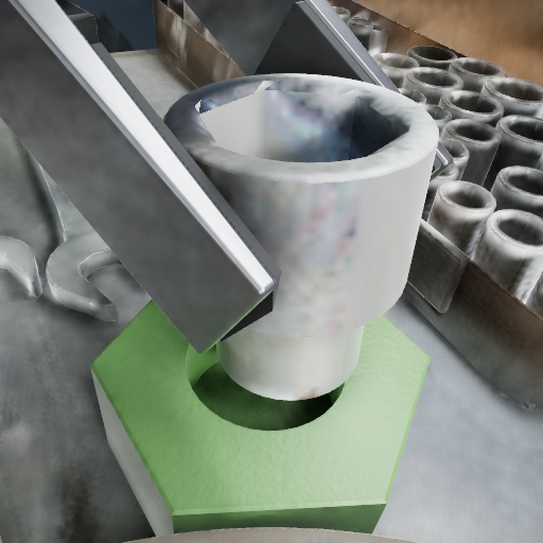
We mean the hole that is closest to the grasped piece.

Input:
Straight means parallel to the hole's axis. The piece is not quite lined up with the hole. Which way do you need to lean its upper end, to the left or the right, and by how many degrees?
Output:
To the right, 4°
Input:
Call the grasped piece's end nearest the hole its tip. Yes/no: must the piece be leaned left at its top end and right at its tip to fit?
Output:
no
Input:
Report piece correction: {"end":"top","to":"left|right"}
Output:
{"end":"top","to":"right"}
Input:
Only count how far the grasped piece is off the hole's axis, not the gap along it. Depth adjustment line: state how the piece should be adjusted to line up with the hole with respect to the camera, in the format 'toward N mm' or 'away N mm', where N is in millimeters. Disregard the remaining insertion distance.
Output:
toward 4 mm
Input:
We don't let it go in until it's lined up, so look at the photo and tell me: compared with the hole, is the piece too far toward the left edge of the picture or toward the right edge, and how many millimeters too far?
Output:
Toward the right edge, 5 mm
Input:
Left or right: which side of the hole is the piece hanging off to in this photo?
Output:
right
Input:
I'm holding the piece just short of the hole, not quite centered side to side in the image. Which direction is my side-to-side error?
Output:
Rightward.
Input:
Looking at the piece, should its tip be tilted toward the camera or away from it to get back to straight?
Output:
away
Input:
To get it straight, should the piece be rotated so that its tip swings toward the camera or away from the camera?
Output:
Away from the camera
